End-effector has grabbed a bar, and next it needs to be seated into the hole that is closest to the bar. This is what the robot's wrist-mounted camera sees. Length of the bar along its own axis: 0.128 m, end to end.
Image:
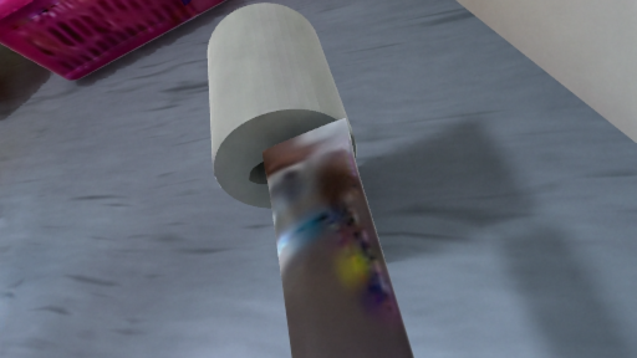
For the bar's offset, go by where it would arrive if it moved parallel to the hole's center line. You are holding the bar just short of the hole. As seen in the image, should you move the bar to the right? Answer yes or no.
No
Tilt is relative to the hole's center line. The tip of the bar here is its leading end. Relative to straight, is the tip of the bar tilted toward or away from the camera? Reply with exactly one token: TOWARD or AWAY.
TOWARD
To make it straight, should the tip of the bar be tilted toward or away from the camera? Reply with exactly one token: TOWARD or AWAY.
AWAY
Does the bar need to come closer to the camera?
No.
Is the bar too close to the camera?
Yes.
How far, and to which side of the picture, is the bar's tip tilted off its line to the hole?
2° to the right
